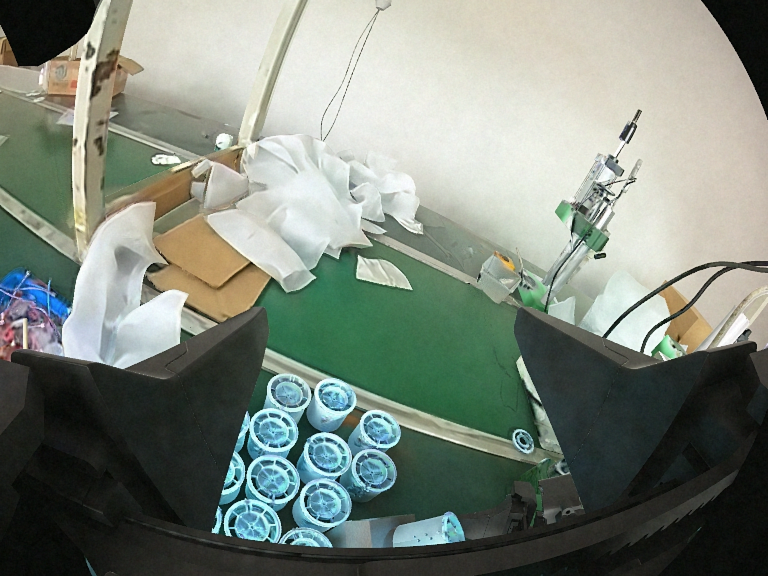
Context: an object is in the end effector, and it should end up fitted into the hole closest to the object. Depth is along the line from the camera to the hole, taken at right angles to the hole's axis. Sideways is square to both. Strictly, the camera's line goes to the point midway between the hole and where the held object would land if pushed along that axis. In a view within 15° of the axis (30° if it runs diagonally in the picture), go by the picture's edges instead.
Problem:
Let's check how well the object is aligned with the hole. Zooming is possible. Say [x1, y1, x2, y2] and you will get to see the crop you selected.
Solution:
[360, 456, 480, 576]
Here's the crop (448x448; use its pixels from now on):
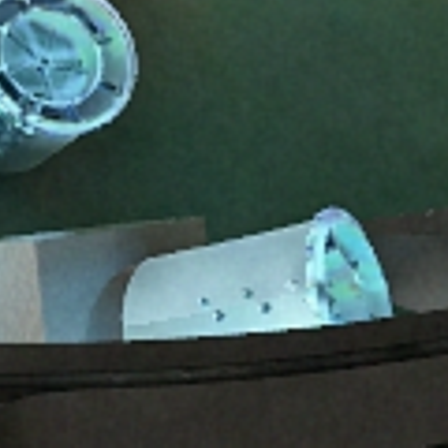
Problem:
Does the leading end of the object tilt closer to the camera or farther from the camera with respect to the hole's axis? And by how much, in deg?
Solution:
5 degrees closer
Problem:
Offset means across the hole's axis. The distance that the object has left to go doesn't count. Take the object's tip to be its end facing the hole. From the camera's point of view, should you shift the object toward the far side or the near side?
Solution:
The near side
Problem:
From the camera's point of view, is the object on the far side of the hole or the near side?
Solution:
The far side
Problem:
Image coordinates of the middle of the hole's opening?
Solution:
(142, 357)
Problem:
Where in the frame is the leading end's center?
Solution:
(169, 342)
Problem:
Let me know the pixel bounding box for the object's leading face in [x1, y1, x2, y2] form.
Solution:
[121, 257, 212, 427]
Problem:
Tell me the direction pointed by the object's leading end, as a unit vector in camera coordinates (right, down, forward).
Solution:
[-0.85, 0.45, 0.27]
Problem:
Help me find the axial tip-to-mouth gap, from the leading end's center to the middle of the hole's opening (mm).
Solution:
4.9
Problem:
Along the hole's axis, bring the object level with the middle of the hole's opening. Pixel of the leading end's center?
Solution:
(154, 342)
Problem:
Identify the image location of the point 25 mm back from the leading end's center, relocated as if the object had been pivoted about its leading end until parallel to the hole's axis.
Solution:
(251, 338)
